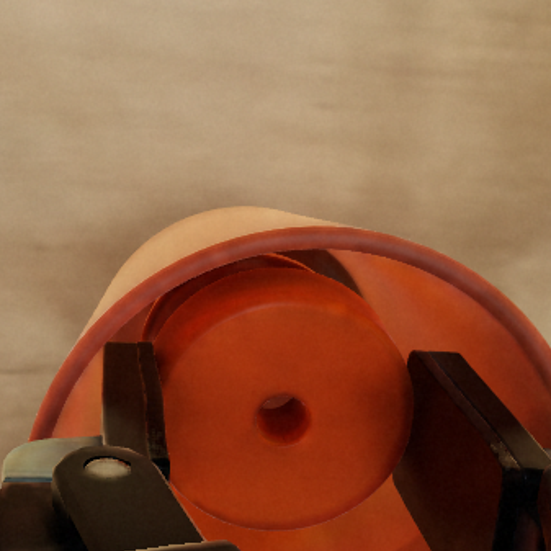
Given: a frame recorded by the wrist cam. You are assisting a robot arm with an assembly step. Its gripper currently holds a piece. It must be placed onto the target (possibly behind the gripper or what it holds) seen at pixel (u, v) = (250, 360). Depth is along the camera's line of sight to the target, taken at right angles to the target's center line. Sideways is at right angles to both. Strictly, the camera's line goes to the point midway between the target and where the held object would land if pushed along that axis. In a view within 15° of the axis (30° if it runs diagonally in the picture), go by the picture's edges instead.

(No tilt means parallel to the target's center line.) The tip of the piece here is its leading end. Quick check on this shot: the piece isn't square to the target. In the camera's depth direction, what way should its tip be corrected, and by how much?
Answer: Away from the camera, 8°

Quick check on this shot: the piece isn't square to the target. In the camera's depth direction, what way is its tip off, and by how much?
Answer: Toward the camera, 8°

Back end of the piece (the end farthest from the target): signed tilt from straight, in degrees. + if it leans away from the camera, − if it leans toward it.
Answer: 8°

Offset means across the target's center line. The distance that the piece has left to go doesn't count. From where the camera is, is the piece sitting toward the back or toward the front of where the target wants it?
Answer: front

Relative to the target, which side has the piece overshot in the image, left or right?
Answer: Right

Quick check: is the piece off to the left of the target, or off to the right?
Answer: It's off to the right.

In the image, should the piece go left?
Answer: Yes
